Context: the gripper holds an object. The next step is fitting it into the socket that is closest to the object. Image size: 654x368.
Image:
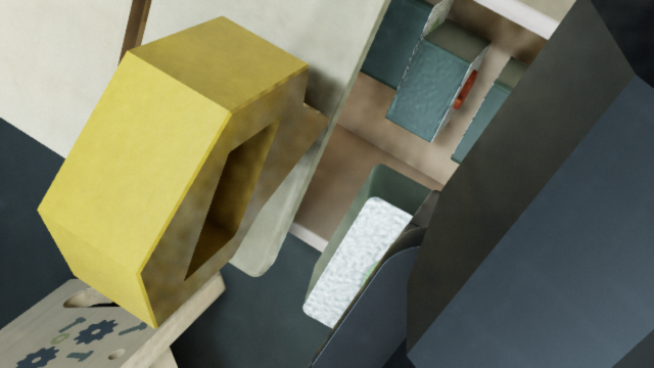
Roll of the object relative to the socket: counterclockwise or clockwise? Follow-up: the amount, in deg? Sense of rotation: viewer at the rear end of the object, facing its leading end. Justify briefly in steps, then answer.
Across its leading end, its midline runs from (306, 288) to (372, 175)
Matched to the socket, that would run from (308, 282) to (371, 180)
So it's rolled about 9° clockwise
=> Clockwise, 9 degrees

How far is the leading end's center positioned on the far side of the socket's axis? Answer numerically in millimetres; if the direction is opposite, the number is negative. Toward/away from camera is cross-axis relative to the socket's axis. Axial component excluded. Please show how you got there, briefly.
Leading end at (338, 234), socket at (232, 198)
Gap along the axis ≈ 26.3 mm
Pushed straight in, it lands at (250, 180)
Its miss has a component of 5.2 px away from the camera
Scale that way ≈ 1.05 px/mm
Offset = 5.2 / 1.05 = 5.0 mm
=> 5.0

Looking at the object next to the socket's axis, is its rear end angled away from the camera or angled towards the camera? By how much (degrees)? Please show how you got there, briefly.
If it were straight, the object would be seen about 83° from end-on
It's seen about 97° from end-on
Its rear end leans 97 - 83 = 14° away from the camera, so its leading end points towards the camera
=> Away, 14 degrees

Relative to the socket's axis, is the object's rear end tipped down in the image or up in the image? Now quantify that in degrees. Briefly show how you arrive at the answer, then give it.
Leading end at (338, 234)
10 mm back along its center line: (373, 252)
If it were straight, that would be at (372, 255)
The difference has a component of 3.0 px up in the image
At about 4.04 px/mm, that's 3.0 / 4.04 = 0.7 mm
Its rear end leans asin(0.7 / 10) = 4° that way, so its leading end points down in the image
=> Up, 4 degrees

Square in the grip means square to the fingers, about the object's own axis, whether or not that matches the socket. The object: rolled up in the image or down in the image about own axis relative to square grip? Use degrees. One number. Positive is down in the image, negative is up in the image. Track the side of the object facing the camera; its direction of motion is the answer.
-9

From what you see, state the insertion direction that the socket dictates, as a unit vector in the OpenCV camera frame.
[-0.85, -0.50, 0.16]

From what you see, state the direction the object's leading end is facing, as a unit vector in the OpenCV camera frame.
[-0.89, -0.46, -0.07]
